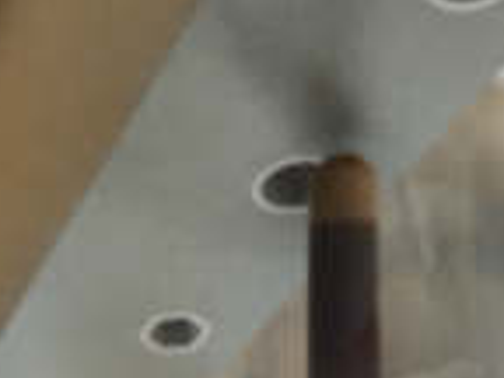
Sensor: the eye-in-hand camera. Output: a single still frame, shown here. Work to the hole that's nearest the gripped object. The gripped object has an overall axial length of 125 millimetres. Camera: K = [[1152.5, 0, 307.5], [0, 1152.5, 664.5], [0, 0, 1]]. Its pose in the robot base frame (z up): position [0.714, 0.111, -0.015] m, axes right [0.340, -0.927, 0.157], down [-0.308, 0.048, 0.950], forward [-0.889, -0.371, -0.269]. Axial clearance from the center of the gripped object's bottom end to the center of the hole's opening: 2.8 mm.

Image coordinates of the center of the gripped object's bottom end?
[343, 168]

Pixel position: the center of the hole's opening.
[297, 185]

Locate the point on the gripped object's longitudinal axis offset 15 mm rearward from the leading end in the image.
[343, 284]

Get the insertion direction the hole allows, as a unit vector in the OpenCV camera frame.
[-0.16, -0.95, 0.27]

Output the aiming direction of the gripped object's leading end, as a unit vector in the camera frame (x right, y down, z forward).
[0.01, -0.97, 0.25]

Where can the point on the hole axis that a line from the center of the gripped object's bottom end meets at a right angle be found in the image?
[301, 205]

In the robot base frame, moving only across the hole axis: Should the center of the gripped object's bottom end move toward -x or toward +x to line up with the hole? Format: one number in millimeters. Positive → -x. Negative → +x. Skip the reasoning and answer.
6.7

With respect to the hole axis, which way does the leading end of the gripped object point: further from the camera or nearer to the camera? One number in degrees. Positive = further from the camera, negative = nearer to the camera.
0

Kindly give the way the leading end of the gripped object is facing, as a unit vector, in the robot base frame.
[0.08, -0.15, -0.99]

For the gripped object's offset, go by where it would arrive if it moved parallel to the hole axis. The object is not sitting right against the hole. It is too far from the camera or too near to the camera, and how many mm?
Too near to the camera, by 4.6 mm.

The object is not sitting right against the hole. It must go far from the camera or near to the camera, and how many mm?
Far from the camera, by 4.6 mm.

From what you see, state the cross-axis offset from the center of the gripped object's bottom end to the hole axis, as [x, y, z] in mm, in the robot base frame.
[-6.7, 2.8, 0.0]

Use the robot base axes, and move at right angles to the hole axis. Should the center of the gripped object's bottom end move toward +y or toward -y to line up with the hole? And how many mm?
+y, 2.8 mm

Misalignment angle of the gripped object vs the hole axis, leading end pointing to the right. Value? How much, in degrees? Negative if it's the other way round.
10

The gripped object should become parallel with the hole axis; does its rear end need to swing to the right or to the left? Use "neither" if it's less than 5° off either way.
right
